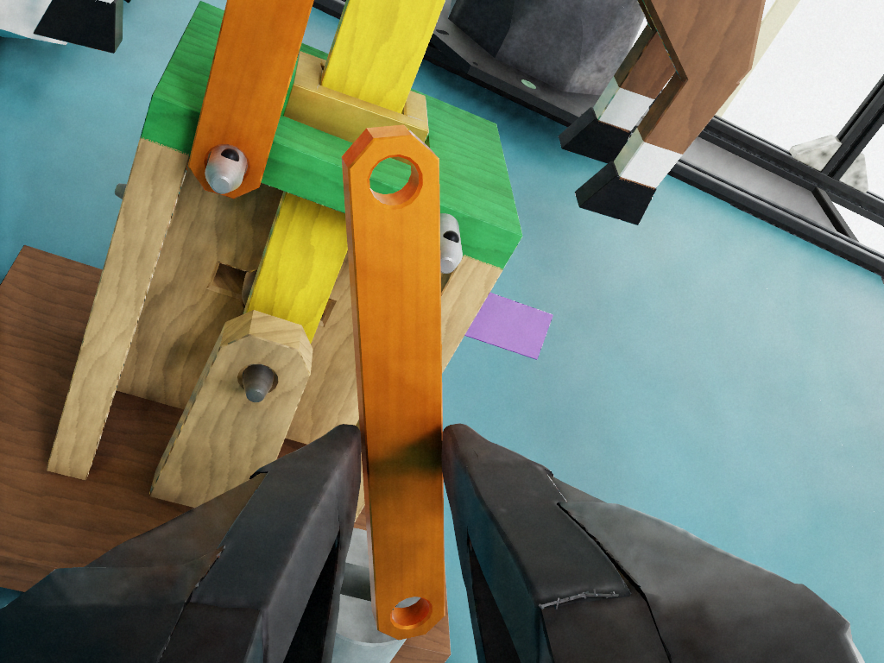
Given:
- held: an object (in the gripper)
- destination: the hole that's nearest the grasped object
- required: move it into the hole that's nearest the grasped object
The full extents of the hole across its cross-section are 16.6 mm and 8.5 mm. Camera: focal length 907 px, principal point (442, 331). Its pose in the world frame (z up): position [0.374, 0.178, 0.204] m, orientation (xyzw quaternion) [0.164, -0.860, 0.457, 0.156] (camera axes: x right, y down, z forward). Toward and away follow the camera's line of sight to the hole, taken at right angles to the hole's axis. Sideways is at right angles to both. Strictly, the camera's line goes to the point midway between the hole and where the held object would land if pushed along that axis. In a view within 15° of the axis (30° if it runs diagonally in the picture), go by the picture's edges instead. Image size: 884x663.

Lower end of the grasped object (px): (408, 627)
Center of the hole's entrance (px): (361, 582)
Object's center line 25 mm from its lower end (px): (405, 534)
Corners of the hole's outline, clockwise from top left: (325, 557), (396, 575), (396, 607), (323, 589)
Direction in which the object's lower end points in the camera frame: [0.01, 0.87, 0.49]
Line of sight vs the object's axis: 43 degrees
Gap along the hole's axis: 4 mm
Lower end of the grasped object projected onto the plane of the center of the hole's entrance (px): (401, 637)
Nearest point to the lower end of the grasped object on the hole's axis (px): (367, 572)
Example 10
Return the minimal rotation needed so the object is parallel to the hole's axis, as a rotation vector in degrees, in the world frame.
[-3, -26, 0]
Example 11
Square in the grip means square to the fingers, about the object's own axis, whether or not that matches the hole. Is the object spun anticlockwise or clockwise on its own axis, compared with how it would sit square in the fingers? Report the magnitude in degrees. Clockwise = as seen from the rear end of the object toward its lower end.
14 degrees anticlockwise
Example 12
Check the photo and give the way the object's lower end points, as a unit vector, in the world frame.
[-0.44, 0.05, -0.90]
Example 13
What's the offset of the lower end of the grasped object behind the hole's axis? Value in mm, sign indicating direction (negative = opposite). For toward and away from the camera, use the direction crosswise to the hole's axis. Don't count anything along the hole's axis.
-6
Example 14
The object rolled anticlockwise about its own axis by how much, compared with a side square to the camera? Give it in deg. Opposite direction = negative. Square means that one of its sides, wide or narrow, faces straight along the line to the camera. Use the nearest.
12
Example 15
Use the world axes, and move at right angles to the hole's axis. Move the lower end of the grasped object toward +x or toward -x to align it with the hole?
+x
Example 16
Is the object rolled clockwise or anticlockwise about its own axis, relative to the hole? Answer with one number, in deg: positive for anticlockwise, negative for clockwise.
11
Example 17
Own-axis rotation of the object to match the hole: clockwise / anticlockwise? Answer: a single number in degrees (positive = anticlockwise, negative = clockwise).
-11
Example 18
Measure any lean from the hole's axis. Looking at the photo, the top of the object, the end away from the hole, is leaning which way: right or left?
left
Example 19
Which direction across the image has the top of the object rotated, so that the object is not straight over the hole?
Left
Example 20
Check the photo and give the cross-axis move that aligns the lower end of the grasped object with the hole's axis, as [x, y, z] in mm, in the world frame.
[11.5, -9.1, 0.0]
